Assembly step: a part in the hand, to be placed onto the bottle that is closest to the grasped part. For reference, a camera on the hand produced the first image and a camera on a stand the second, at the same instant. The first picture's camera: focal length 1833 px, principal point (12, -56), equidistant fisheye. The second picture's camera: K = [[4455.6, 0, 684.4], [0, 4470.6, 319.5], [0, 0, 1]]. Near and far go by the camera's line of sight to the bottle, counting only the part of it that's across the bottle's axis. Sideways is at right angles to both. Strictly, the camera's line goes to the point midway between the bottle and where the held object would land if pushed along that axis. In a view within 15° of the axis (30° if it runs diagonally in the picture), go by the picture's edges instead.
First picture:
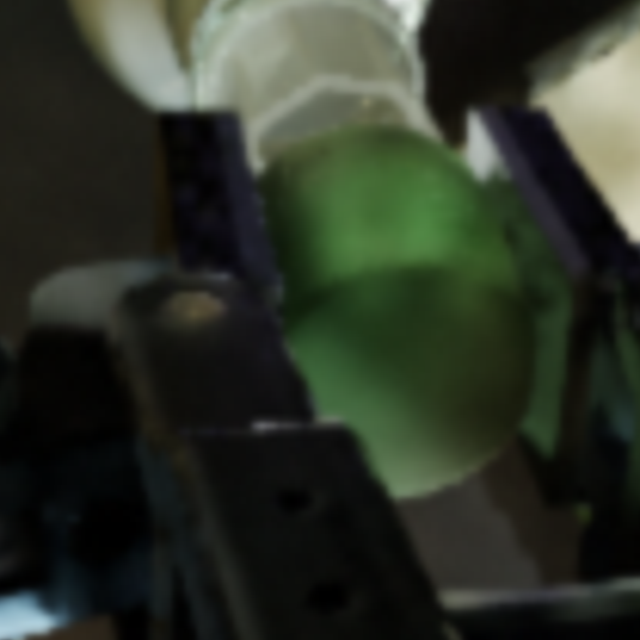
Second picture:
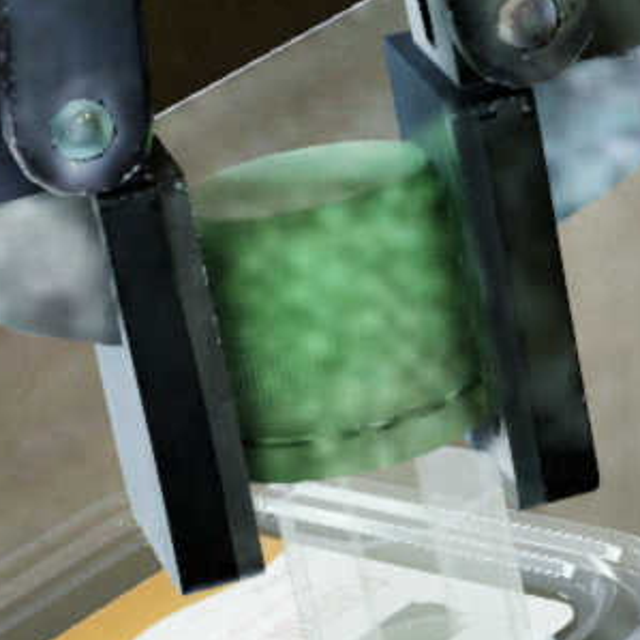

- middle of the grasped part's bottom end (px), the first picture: (359, 240)
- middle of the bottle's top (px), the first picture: (340, 174)
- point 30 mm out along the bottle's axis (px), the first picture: (402, 334)
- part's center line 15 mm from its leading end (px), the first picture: (384, 335)
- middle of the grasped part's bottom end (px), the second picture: (350, 432)
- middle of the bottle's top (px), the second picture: (387, 495)
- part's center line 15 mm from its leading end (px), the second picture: (315, 267)
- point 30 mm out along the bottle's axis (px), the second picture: (318, 173)
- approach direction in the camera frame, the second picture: [0.17, 0.91, 0.39]
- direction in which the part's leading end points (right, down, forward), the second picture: [0.18, 0.94, 0.28]
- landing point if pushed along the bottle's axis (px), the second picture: (361, 480)
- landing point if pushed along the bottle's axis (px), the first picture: (350, 217)

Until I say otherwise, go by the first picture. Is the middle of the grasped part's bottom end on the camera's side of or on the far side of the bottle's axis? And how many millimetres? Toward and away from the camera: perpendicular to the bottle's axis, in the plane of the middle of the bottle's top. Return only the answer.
4.7 mm to the far side

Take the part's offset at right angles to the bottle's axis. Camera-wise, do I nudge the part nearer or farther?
nearer

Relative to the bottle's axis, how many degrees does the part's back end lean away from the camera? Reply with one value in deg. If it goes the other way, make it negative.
+5

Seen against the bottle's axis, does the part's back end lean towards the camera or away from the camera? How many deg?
5° away

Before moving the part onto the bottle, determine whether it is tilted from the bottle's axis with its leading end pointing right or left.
right

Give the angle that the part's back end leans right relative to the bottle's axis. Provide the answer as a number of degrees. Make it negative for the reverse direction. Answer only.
-3
